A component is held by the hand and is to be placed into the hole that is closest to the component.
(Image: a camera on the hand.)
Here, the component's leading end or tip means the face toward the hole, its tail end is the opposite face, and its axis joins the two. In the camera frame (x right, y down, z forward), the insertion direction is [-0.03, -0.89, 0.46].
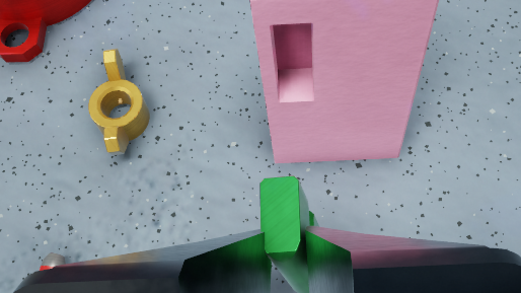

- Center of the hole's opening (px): [294, 66]
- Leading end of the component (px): [293, 204]
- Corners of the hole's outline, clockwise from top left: [269, 25], [312, 22], [314, 100], [278, 102]
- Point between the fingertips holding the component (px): [288, 238]
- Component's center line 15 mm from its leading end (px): [295, 257]
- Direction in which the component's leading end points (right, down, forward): [-0.03, -0.89, 0.46]
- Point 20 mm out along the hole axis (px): [296, 126]
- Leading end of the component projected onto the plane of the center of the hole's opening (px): [287, 68]
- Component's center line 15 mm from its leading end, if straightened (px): [295, 257]

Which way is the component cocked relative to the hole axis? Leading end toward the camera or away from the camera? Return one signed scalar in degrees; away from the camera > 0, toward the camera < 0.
0

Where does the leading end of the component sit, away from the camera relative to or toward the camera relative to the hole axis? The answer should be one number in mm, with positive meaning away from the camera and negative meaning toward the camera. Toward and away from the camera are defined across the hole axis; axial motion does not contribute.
+1.1

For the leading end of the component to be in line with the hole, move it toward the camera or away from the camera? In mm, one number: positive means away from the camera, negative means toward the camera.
-1.1

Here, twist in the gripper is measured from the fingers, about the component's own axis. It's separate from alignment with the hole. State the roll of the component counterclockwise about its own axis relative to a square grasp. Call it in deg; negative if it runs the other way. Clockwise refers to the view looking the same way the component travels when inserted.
+6

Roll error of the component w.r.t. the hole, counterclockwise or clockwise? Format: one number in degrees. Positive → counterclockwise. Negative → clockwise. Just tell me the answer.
+7
